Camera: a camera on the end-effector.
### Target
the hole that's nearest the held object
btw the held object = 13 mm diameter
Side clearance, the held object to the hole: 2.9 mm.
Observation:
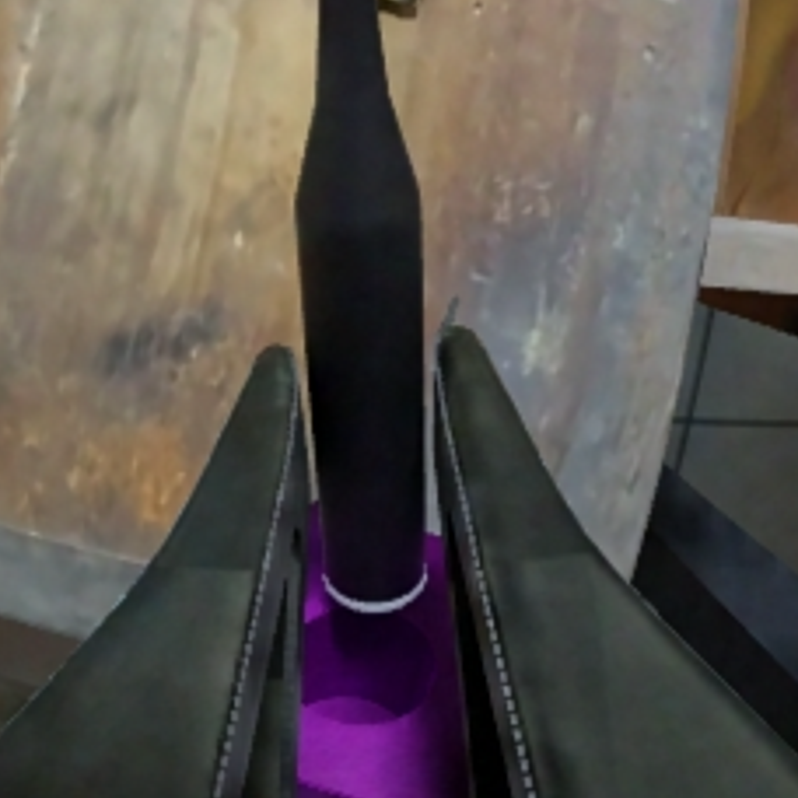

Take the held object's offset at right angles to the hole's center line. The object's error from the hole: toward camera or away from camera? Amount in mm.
Away from camera, 10.2 mm.

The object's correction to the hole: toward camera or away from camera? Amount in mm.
Toward camera, 10.2 mm.

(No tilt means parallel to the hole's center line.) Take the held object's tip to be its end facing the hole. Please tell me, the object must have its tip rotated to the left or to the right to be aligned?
To the left.

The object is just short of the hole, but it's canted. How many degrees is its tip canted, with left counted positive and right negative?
-7°

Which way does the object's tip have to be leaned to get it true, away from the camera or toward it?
Away

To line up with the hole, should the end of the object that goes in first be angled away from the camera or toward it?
away

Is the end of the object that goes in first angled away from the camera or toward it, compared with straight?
toward
